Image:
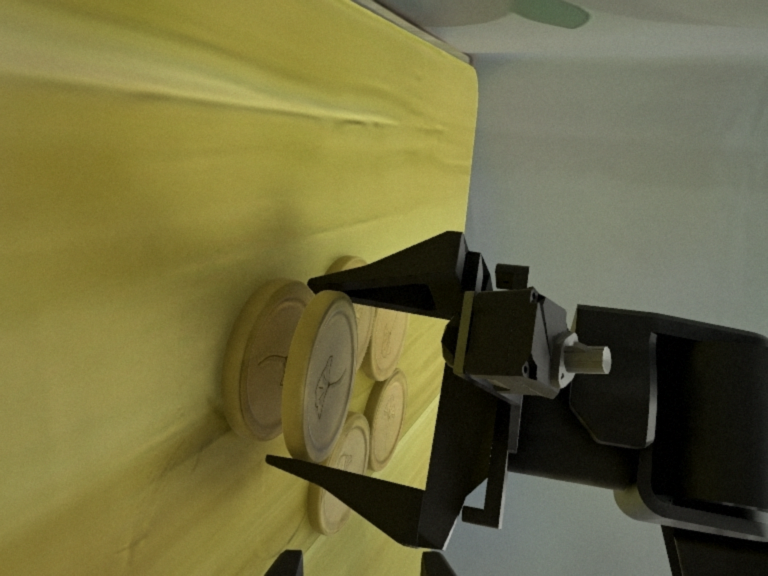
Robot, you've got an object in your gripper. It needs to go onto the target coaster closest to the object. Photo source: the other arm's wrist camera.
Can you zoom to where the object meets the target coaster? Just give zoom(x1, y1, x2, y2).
zoom(100, 190, 450, 540)
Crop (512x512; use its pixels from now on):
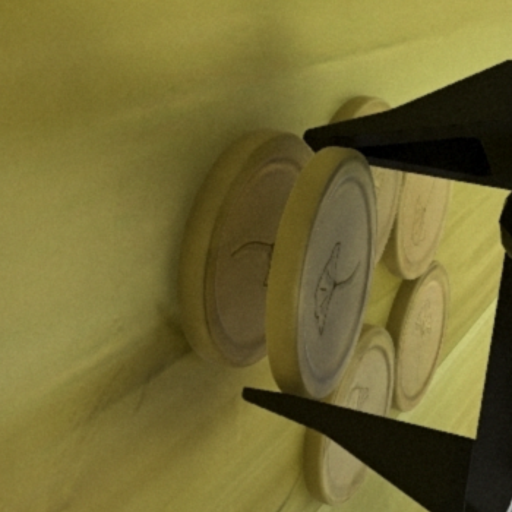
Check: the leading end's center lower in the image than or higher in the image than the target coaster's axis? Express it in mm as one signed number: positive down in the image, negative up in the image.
3.4
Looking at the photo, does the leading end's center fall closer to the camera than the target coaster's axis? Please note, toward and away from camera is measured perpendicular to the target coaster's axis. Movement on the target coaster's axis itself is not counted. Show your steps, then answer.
Leading end at (314, 270), target coaster at (269, 249)
Gap along the axis ≈ 20.0 mm
Pushed straight on, it lands at (259, 257)
Its miss has a component of 8.0 px closer to the camera
Scale that way ≈ 1.42 px/mm
Offset = 8.0 / 1.42 = 5.6 mm
Answer: yes
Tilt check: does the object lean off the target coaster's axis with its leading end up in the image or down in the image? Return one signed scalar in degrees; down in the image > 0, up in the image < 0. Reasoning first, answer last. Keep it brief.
Leading end at (314, 270)
10 mm back along its center line: (344, 274)
If it were straight, that would be at (342, 276)
The difference has a component of 2.1 px up in the image
At about 3.22 px/mm, that's 2.1 / 3.22 = 0.7 mm
Its rear end leans asin(0.7 / 10) = 4° that way, so its leading end points down in the image
Answer: 4
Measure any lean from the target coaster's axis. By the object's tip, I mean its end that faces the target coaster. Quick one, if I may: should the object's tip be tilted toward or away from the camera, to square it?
Away
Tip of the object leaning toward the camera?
Yes
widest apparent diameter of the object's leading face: 253 px
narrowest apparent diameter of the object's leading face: 80 px
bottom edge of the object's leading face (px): (292, 397)
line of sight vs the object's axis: 72 degrees
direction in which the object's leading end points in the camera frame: [-0.97, -0.11, 0.23]
